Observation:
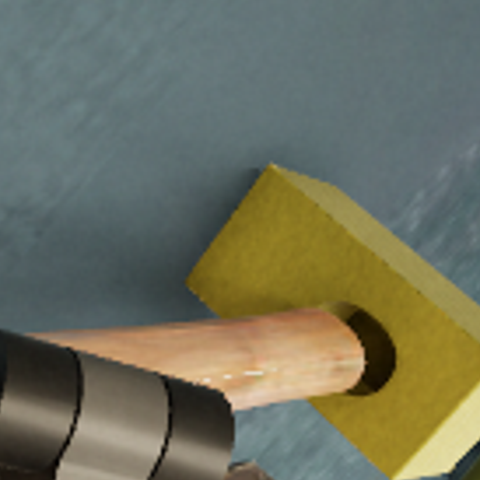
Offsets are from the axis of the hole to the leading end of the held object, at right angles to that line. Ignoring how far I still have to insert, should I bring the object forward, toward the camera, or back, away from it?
I should bring it forward.

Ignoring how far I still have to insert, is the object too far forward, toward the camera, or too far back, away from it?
It's too far back.

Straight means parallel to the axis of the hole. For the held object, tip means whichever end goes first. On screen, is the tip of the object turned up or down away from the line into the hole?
up

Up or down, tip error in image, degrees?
Up 6°
